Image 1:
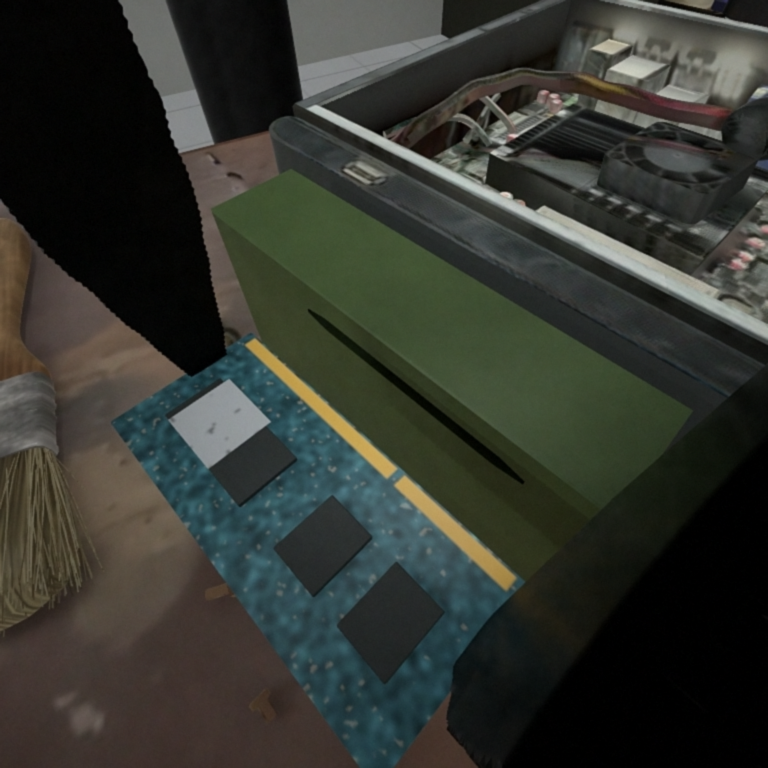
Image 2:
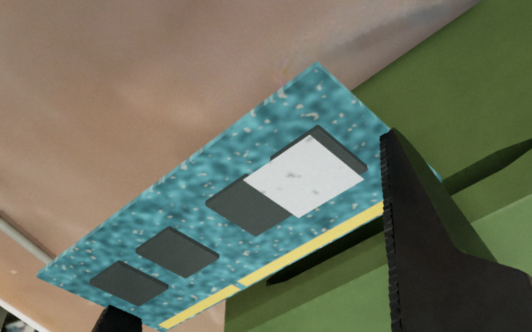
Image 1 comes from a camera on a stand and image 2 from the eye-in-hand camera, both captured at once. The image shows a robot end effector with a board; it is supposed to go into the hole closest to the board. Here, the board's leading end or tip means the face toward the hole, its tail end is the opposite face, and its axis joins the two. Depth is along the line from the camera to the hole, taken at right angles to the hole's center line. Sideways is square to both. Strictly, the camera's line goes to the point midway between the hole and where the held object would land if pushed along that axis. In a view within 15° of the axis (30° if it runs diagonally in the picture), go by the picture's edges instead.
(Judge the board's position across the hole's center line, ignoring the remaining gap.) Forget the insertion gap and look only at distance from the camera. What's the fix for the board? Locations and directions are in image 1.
Move it away from the camera.
